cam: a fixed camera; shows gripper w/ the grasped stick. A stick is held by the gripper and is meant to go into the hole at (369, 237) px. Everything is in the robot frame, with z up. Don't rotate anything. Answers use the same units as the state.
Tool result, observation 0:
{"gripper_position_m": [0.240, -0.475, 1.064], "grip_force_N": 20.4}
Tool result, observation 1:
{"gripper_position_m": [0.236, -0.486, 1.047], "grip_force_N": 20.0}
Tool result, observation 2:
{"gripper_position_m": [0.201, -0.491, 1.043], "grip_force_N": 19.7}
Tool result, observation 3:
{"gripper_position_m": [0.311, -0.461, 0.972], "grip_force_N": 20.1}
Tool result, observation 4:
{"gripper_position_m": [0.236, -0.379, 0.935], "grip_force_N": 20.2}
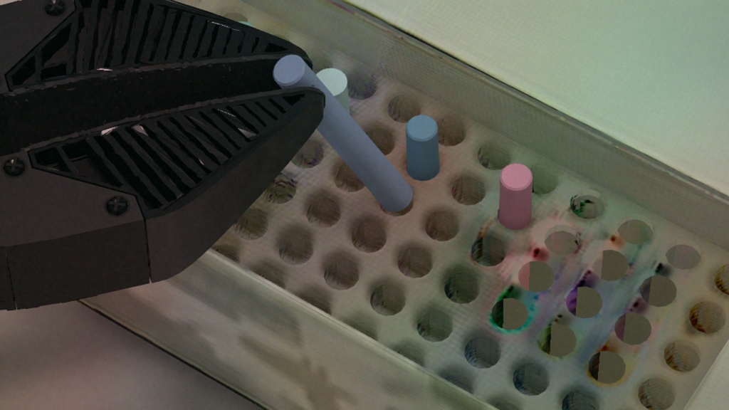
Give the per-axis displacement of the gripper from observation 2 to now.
[0.035, 0.112, -0.108]
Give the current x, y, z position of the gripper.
[0.236, -0.379, 0.935]
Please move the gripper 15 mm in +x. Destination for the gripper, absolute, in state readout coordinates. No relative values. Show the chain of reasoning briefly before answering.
Now at [0.236, -0.379, 0.935]
Move by [0.015, 0.000, 0.000]
x: 0.236 + 0.015 = 0.251
y: -0.379 + 0.000 = -0.379
z: 0.935 + 0.000 = 0.935
Answer: [0.251, -0.379, 0.935]
